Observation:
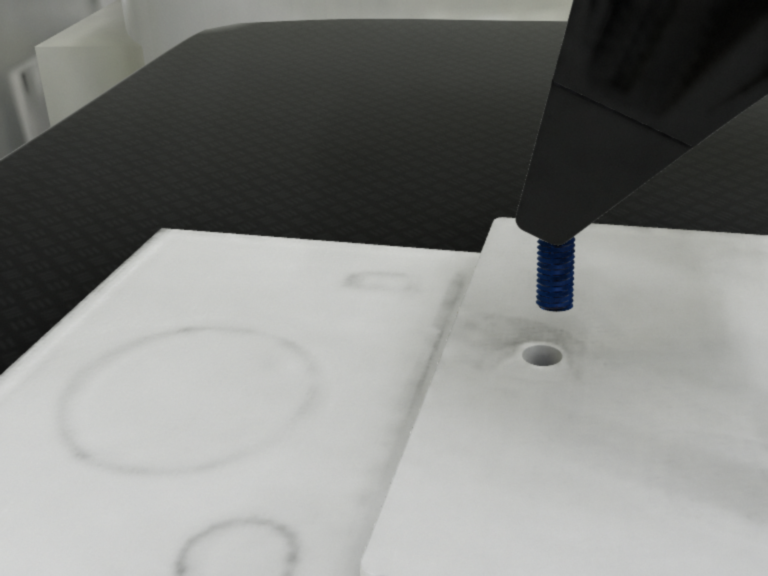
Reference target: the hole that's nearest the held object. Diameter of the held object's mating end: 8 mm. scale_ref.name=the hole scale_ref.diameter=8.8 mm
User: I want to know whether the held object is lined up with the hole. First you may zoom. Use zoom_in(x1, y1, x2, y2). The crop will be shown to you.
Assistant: zoom_in(470, 210, 660, 400)
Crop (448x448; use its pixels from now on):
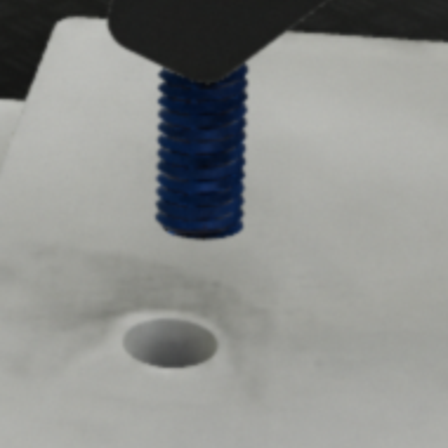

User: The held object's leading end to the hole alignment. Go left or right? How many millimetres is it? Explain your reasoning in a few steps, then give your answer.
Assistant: Lower end at (199, 224), hole at (169, 341)
Gap along the axis ≈ 12.9 mm
Pushed straight in, it lands at (193, 342)
Its miss has a component of 23.4 px right
Scale that way ≈ 10.56 px/mm
Offset = 23.4 / 10.56 = 2.2 mm
So: Left, 2.2 mm

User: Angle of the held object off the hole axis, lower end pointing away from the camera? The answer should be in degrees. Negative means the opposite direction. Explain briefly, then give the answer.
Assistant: If it were straight, the held object would be seen about 61° from end-on
It's seen about 68° from end-on
Its tail end leans 68 - 61 = 7° away from the camera, so its lower end points toward the camera
So: -7
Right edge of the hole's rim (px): (217, 344)
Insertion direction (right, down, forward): [0.04, 0.89, 0.46]
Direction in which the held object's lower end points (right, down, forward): [0.04, 0.94, 0.35]
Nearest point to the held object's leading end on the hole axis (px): (175, 223)
